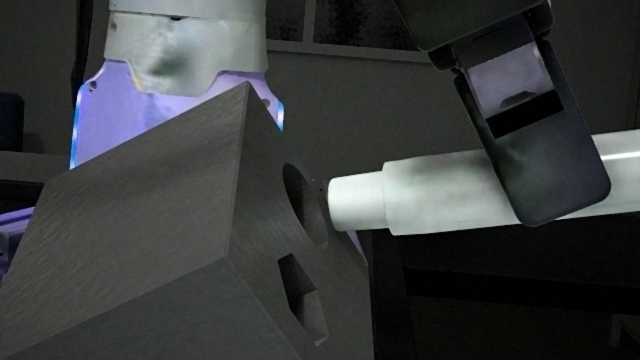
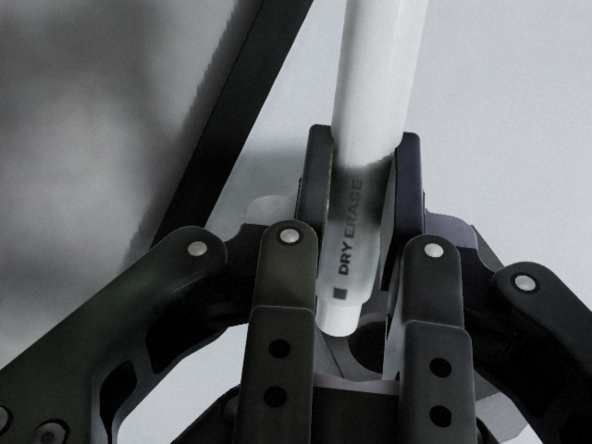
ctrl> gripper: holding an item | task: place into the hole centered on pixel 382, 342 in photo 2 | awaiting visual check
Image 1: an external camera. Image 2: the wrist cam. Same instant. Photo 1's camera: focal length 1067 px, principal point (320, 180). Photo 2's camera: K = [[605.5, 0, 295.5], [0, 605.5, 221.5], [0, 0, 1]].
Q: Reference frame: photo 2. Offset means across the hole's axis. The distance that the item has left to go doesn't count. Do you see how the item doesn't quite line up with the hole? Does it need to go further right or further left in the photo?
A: It needs to go further right.
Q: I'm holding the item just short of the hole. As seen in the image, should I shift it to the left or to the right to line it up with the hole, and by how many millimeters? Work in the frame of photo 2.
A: To the right, 15.3 mm
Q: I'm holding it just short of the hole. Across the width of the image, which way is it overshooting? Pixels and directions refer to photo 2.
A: To the left.
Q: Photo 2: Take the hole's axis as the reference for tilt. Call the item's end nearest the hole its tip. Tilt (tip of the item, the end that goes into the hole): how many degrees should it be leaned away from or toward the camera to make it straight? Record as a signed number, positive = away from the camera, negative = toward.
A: 17°
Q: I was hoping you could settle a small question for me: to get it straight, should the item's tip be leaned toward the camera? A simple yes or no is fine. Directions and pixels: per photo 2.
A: No
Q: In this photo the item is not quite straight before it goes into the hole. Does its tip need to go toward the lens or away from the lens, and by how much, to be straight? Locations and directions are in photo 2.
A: Away from the lens, 17°
